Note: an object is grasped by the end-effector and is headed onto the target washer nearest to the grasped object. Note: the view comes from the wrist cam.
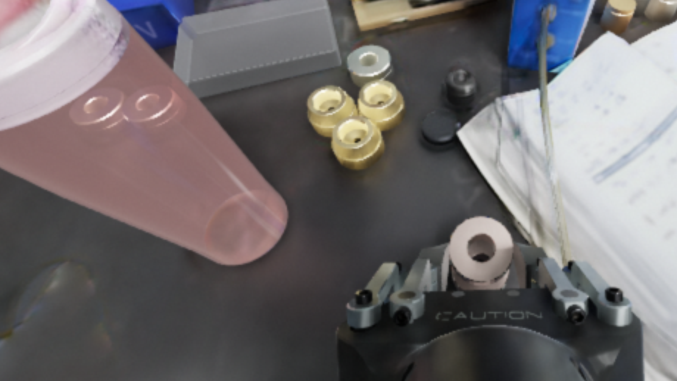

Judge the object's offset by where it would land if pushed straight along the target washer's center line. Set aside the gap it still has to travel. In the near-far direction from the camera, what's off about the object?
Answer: It's too far from the camera.
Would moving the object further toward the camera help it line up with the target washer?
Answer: Yes
